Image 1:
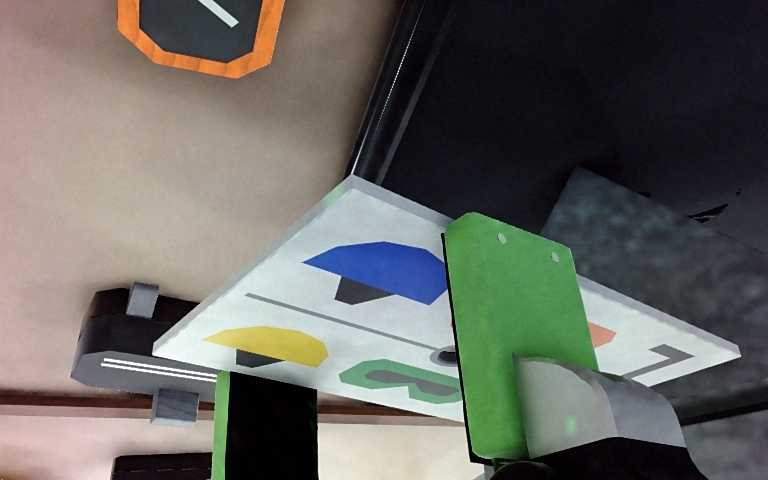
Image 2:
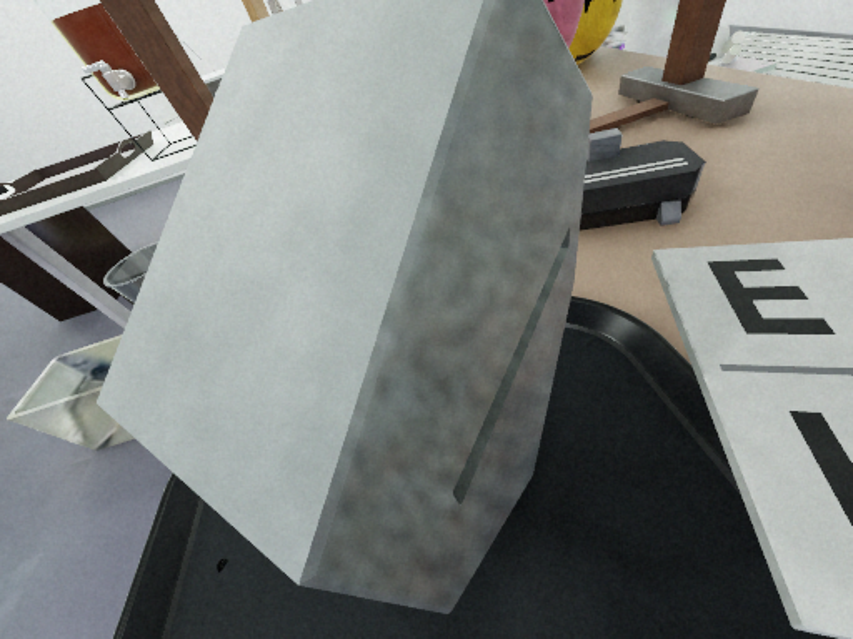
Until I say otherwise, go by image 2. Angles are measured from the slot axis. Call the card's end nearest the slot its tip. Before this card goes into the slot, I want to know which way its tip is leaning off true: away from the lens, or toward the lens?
Toward the lens
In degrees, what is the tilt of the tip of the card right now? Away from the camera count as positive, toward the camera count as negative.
-11.7°
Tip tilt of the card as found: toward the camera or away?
As found, the tip is tilted 11.7° toward the camera.
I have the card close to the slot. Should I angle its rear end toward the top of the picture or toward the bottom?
Bottom
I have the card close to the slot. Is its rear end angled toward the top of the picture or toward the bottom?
Top
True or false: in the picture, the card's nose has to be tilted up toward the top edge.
True
